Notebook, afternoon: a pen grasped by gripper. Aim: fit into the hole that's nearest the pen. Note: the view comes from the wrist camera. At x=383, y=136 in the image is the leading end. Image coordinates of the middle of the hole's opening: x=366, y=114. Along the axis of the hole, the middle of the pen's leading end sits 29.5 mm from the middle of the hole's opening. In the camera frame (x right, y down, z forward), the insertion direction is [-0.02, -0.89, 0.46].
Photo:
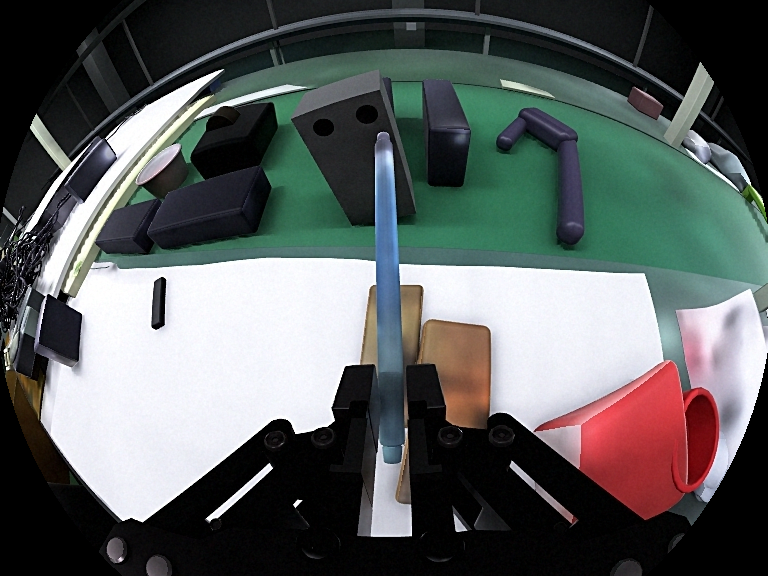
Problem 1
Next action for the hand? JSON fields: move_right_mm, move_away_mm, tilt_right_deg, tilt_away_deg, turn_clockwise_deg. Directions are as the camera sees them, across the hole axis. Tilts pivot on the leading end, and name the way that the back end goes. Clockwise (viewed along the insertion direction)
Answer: {"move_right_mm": -8.5, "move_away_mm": 2.3, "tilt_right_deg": -1, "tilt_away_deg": -10, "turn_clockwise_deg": 0}

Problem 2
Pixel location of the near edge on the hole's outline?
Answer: x=366, y=104

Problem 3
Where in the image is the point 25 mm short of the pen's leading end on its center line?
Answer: x=384, y=174

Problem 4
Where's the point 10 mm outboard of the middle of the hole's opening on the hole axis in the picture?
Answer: x=366, y=122

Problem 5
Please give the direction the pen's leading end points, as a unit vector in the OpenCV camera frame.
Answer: [-0.02, -0.95, 0.30]

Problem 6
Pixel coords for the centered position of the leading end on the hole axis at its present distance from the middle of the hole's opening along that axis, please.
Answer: x=365, y=140

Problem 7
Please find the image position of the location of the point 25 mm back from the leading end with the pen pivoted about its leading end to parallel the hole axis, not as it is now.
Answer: x=384, y=166

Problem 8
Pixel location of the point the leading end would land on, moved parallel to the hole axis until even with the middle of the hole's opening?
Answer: x=382, y=111
